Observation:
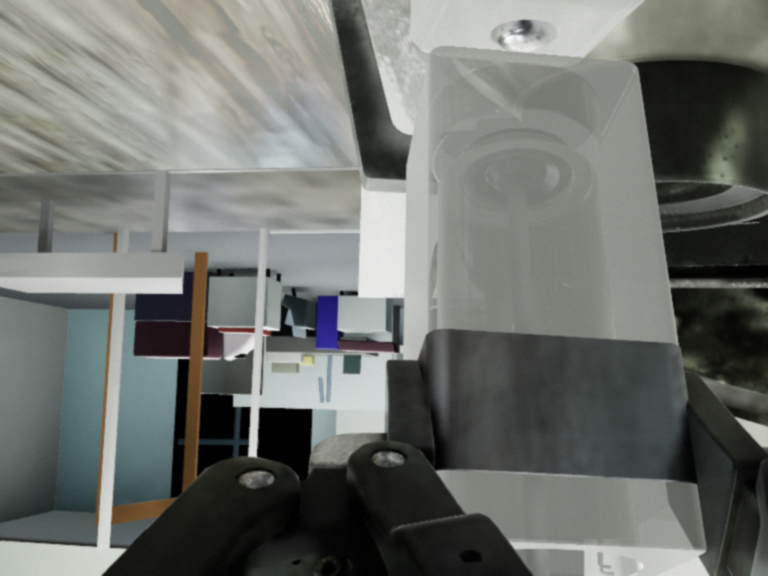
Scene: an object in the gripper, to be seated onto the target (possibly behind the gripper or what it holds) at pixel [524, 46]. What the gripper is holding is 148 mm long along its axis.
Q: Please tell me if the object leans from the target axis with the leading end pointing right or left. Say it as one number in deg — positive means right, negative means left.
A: -3
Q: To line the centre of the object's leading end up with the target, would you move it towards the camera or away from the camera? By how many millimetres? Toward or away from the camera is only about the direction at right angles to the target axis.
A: 6.8 mm towards
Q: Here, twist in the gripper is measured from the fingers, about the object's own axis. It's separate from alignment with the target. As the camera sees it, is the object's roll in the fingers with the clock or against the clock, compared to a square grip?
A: with the clock
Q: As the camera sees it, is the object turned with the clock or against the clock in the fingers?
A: with
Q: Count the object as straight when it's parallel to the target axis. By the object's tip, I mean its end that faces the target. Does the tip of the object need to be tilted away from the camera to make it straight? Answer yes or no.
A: no
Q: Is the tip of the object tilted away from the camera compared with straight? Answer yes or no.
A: yes
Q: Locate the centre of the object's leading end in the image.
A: [512, 119]
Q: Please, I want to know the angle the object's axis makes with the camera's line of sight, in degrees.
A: 51
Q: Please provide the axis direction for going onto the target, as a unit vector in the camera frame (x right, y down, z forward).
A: [0.03, -0.99, 0.12]
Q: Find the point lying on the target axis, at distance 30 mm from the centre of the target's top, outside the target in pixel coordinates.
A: [523, 170]
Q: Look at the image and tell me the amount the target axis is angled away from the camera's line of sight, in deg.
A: 67
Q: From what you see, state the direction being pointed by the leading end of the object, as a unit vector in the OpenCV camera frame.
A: [0.03, -0.88, 0.47]
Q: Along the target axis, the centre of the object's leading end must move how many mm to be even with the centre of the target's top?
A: 15.5 mm
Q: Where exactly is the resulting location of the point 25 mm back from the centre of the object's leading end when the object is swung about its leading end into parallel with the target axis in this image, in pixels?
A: [512, 221]
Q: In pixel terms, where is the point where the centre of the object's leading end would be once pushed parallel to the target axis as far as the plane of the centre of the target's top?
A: [513, 58]
